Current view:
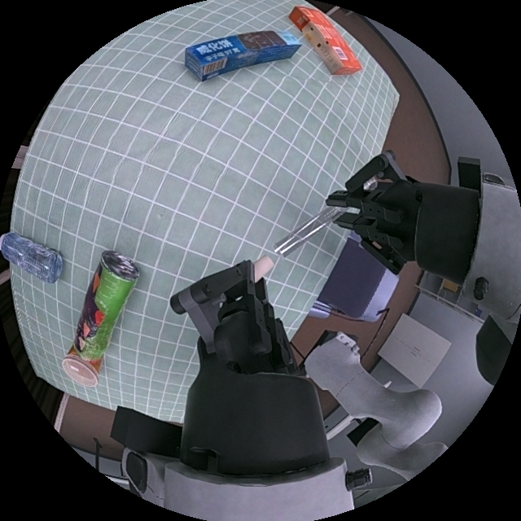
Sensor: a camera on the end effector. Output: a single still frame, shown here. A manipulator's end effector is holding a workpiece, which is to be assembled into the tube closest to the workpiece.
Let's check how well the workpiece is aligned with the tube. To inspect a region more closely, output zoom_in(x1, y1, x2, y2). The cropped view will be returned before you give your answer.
zoom_in(220, 210, 320, 310)
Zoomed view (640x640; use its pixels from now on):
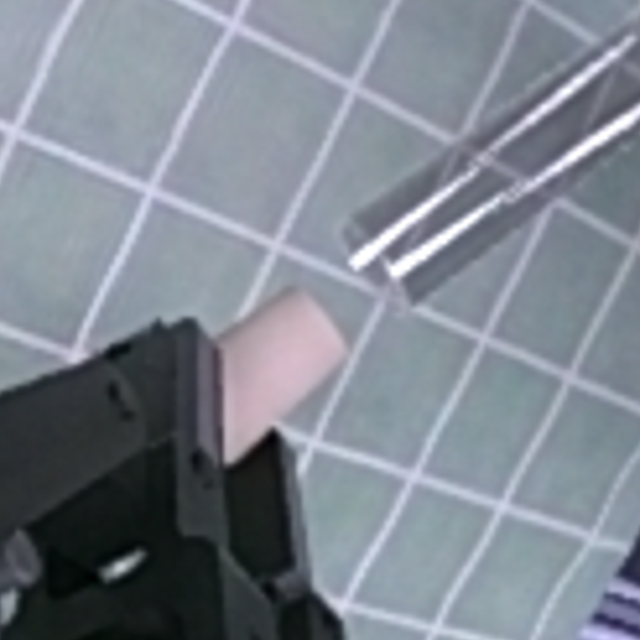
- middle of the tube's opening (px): [369, 270]
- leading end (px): [321, 318]
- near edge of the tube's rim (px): [380, 262]
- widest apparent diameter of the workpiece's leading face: 93 px
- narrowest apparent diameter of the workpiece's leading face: 13 px
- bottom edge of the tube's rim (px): [399, 311]
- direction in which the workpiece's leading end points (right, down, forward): [0.78, -0.62, 0.10]
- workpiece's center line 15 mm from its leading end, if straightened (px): [250, 371]
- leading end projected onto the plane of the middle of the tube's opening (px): [376, 278]
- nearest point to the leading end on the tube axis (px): [315, 309]
